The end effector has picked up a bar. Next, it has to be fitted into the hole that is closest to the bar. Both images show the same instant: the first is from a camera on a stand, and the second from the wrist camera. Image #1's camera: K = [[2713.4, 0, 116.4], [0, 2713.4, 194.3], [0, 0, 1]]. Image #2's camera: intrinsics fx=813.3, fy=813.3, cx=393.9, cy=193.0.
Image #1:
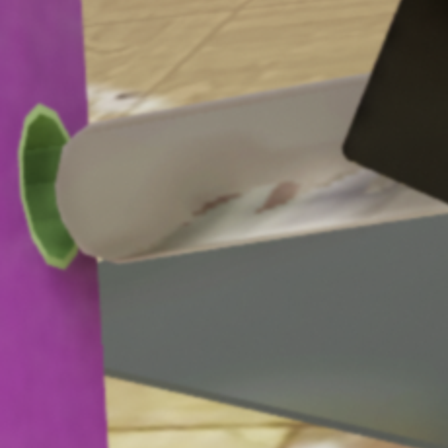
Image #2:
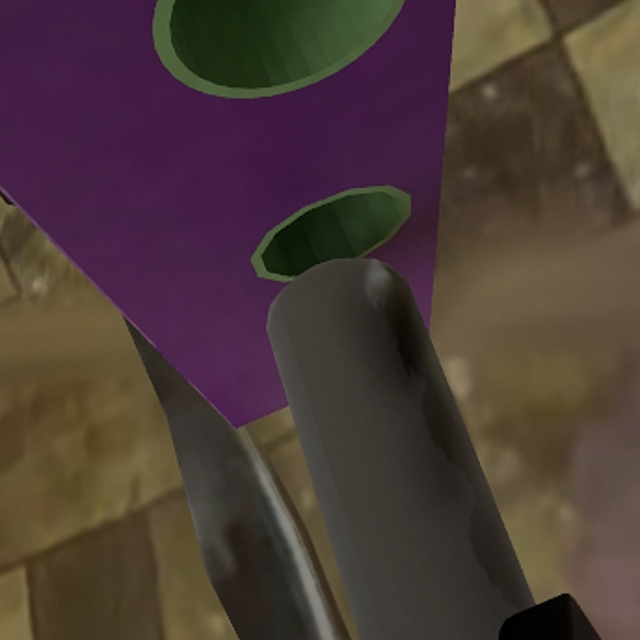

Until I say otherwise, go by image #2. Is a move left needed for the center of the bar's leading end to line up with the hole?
No
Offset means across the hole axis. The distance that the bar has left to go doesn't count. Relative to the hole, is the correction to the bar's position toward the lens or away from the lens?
Toward the lens
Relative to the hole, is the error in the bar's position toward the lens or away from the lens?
Away from the lens
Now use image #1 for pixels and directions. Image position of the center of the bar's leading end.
(66, 198)
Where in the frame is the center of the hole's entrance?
(51, 186)
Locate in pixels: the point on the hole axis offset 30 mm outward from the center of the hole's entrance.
(253, 159)
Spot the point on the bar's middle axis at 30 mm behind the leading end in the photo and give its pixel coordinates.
(265, 167)
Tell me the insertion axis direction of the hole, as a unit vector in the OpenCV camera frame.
[-0.93, 0.12, 0.35]
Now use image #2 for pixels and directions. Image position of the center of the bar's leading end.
(325, 271)
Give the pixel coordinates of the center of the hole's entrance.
(334, 236)
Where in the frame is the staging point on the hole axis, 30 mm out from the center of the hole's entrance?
(426, 446)
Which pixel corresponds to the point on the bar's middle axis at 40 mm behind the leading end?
(431, 578)
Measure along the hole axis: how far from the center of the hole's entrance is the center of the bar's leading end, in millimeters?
3 mm
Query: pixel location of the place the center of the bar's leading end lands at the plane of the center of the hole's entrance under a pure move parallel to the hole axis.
(317, 251)
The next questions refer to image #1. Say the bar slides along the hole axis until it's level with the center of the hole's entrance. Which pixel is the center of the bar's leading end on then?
(45, 201)
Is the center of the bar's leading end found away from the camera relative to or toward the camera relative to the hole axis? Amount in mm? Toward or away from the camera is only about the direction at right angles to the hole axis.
Toward, 3 mm
